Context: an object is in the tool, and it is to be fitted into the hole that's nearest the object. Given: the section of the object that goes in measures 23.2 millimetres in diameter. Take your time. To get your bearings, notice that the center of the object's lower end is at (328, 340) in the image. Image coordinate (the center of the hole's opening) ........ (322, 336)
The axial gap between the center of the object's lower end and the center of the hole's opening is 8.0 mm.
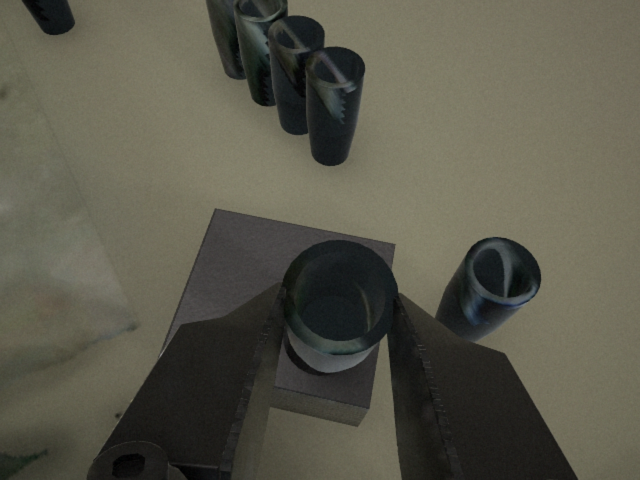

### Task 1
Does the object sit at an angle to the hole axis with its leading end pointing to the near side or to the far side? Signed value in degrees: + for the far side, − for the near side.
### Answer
7

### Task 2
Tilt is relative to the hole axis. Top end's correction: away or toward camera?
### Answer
away

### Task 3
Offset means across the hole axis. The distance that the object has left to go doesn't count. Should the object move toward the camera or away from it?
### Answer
away
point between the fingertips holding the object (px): (338, 297)
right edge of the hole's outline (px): (361, 340)
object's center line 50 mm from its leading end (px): (339, 297)
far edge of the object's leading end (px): (331, 309)
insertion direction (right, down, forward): [-0.02, 0.48, 0.88]
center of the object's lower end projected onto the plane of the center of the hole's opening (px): (327, 348)
